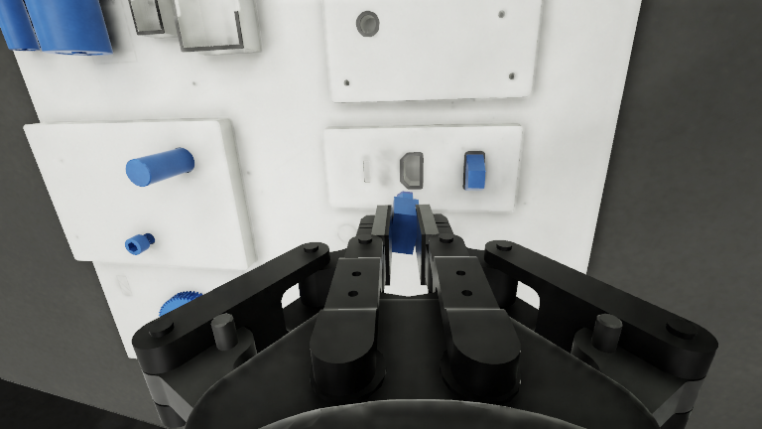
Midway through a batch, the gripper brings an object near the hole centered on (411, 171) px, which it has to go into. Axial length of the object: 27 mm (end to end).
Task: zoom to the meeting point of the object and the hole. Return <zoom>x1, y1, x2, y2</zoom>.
<zoom>330, 120, 470, 260</zoom>
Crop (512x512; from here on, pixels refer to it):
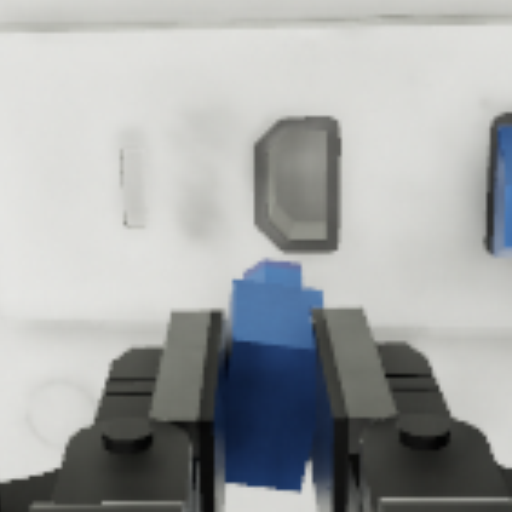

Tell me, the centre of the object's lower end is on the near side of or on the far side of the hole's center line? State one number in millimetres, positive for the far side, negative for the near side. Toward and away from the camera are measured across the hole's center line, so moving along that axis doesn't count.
10.6

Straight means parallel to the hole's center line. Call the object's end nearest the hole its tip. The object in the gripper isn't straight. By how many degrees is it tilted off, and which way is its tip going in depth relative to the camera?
6°, tip toward the camera

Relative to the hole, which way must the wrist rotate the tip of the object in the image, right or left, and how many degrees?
Right, 10 degrees
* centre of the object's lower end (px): (263, 315)
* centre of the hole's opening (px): (296, 186)
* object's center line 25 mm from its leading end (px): (268, 408)
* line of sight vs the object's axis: 28°
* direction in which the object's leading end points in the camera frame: [0.03, -0.49, 0.87]

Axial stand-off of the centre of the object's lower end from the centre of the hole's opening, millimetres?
Hard to tell from nearly end-on: probably 19 to 41 mm. A look from the side would settle it.
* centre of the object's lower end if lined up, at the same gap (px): (276, 244)
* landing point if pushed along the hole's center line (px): (285, 246)
